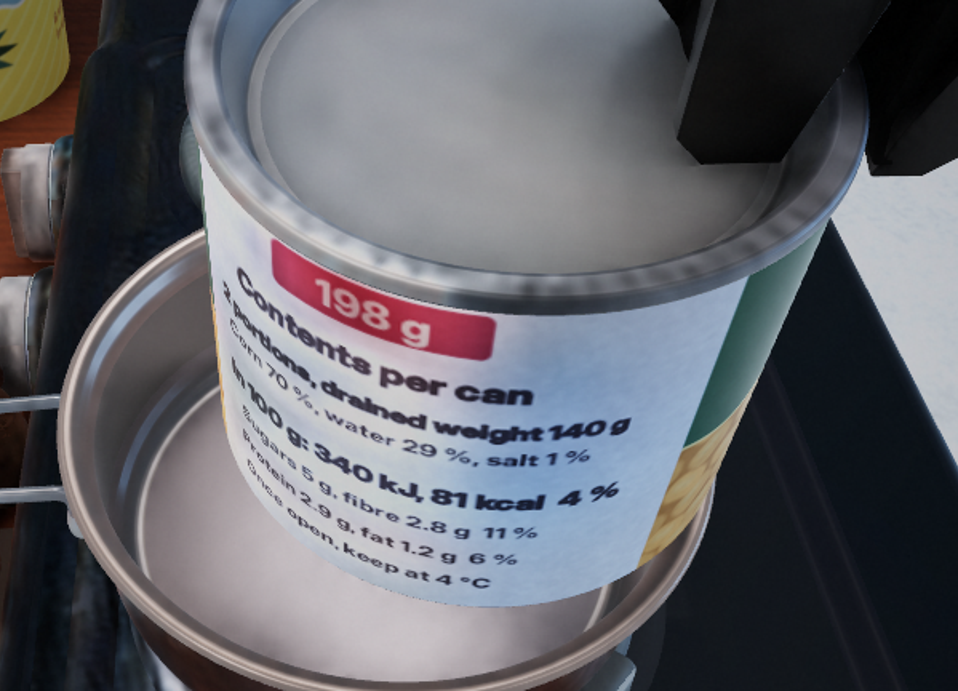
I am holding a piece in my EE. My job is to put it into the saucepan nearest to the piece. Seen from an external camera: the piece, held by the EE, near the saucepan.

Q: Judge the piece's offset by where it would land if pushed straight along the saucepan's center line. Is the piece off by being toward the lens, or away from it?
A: Toward the lens, 9.9 mm.
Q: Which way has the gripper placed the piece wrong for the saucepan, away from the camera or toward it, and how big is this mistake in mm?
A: Toward the camera, 9.9 mm.
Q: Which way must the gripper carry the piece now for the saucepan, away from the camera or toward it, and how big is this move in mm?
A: Away from the camera, 9.9 mm.
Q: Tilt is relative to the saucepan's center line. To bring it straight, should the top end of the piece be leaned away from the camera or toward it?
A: Lean it 4.9 degrees away from the camera.
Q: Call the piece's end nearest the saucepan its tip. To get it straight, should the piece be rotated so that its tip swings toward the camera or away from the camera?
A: Toward the camera
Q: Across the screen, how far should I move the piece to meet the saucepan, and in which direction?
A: 10.9 mm to the left
